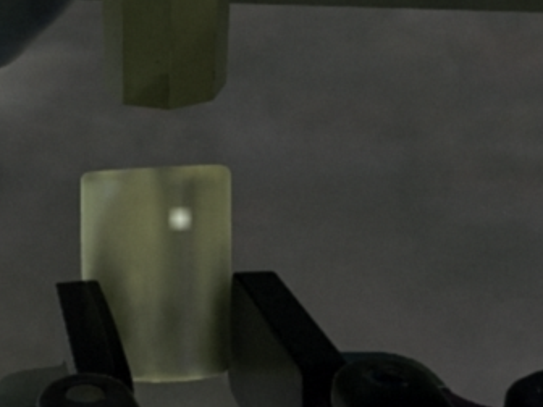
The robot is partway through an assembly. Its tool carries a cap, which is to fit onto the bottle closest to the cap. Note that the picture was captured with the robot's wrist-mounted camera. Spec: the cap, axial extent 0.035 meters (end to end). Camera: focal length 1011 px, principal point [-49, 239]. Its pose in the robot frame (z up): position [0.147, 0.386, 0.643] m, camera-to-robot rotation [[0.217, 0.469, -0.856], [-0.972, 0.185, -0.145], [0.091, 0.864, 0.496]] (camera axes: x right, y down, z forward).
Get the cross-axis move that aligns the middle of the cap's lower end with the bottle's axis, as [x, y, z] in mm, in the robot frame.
[-10.3, -6.1, 0.0]
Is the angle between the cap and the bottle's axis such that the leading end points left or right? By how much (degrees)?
Left, 3°
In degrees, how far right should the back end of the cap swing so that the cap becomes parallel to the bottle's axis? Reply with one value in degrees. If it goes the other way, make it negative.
-3
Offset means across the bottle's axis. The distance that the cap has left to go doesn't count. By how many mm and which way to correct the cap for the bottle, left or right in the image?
1.6 mm right
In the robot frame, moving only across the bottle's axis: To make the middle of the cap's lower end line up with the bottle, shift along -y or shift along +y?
-y
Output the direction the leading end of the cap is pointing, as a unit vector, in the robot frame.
[-0.44, -0.13, -0.89]
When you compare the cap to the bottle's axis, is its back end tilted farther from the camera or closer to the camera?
Closer
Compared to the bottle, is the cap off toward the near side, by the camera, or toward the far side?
Toward the near side, 11.9 mm.
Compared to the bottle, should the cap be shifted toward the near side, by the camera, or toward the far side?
Toward the far side, 11.9 mm.
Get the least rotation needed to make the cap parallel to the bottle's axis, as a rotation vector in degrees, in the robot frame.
[8, -26, 0]
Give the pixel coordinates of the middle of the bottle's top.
[164, 86]
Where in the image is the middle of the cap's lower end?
[154, 168]
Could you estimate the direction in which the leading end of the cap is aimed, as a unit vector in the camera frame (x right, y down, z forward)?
[-0.05, -1.00, -0.04]
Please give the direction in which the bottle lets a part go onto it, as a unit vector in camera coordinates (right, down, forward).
[-0.09, -0.86, -0.50]
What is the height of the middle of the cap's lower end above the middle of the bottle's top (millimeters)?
10.0 mm
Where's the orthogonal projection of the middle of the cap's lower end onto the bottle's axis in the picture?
[163, 139]
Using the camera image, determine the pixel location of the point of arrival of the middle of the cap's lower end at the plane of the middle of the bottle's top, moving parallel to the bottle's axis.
[154, 113]
